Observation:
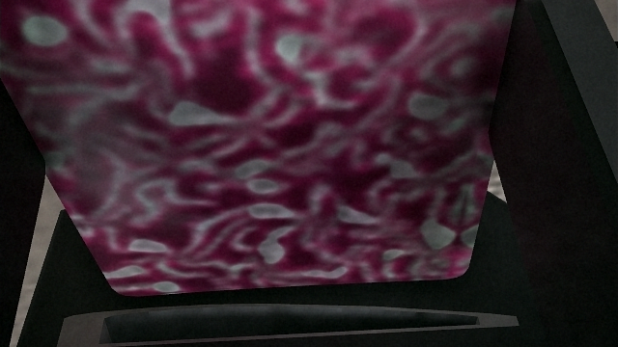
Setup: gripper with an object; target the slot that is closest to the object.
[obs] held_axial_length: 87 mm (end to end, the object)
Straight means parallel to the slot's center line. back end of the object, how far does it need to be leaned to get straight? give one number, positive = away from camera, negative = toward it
+6.5°
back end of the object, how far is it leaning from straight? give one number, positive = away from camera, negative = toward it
-6.5°
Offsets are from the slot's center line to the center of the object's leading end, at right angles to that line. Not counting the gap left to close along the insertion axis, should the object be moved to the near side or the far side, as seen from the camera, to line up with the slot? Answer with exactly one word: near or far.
near
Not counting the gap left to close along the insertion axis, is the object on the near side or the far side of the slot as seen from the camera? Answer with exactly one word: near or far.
far
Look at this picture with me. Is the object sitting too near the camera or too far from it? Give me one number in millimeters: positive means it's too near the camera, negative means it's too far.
-2.2 mm
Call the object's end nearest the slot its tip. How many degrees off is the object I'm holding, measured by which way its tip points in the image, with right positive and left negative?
4.7°
